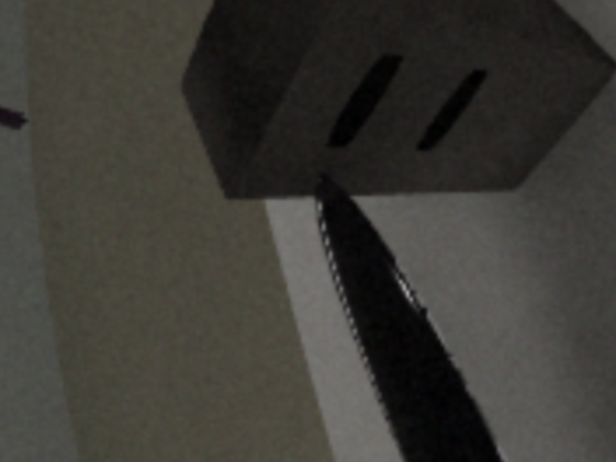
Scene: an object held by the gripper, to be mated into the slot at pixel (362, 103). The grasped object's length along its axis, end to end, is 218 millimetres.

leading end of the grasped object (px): [319, 177]
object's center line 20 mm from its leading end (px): [364, 272]
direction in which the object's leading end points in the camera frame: [-0.35, -0.74, 0.57]
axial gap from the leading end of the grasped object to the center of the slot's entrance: 5.2 mm
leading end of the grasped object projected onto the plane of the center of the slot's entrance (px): [307, 155]
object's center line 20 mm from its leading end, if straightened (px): [371, 272]
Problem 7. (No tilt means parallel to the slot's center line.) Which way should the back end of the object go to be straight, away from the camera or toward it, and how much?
Away from the camera, 4 degrees.
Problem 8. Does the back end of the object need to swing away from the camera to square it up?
Yes
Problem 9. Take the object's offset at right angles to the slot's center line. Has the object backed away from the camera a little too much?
Yes
